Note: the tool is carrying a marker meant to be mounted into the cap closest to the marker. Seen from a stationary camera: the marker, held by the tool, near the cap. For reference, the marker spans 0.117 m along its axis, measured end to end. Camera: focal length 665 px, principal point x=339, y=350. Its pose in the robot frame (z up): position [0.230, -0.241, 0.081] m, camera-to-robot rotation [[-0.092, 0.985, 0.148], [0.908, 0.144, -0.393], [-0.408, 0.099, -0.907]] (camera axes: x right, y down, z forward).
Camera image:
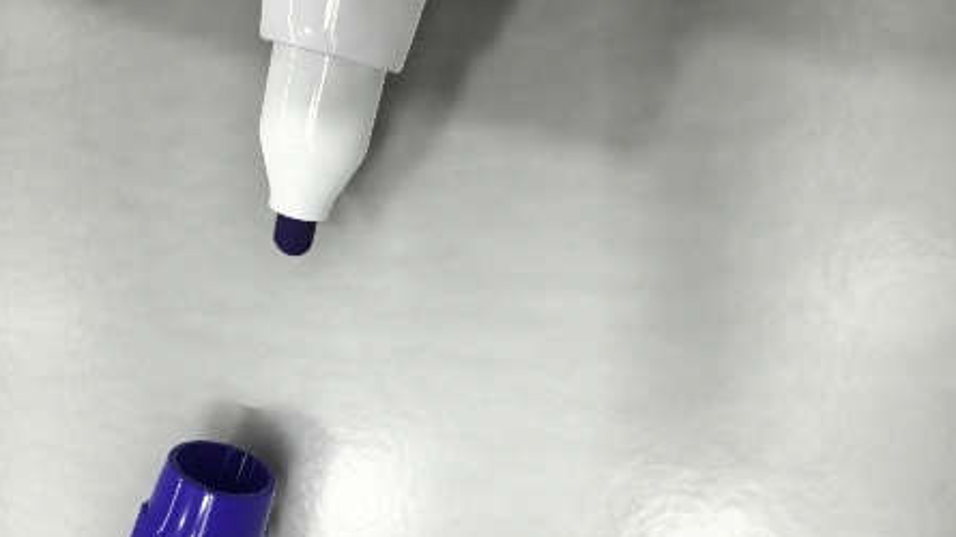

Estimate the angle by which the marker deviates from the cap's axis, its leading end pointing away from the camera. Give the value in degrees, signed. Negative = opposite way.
9
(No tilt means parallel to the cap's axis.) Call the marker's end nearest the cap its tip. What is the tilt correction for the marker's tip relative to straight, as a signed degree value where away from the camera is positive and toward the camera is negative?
-9°
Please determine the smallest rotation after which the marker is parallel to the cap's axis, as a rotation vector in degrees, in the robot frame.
[-3, -10, -1]
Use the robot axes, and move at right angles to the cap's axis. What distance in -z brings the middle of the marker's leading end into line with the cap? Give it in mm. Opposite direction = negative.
1.6
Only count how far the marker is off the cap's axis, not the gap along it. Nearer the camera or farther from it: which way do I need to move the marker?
Farther from it.
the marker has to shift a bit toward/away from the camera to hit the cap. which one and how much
away, 1.6 mm
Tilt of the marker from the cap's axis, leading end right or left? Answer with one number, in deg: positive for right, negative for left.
6
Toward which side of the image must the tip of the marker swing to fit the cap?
Left
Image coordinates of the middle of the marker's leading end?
x=290, y=253
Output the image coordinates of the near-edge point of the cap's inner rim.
x=216, y=490
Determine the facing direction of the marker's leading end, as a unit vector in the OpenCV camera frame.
[-0.23, 0.89, 0.41]
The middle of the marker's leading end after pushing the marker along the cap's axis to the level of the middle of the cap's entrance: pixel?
x=218, y=471
